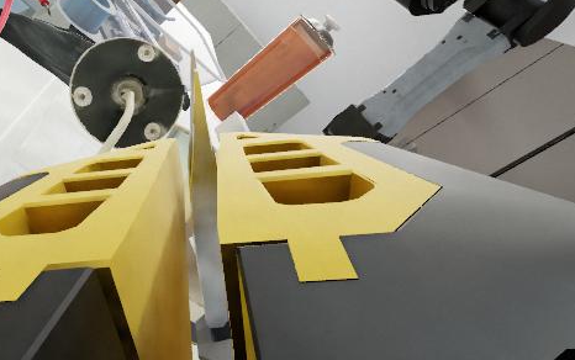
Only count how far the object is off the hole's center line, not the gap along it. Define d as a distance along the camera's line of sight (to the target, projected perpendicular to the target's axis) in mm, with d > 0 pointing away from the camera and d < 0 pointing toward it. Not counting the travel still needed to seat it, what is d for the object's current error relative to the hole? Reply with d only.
2.0

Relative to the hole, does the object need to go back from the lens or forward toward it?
Forward toward the lens, 2.0 mm.

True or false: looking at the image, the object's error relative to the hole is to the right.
False

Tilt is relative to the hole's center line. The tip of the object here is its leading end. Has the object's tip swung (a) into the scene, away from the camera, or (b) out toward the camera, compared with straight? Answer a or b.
a

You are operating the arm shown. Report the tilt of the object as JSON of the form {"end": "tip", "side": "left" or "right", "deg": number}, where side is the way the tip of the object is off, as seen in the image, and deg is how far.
{"end": "tip", "side": "left", "deg": 9}

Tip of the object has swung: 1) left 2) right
1
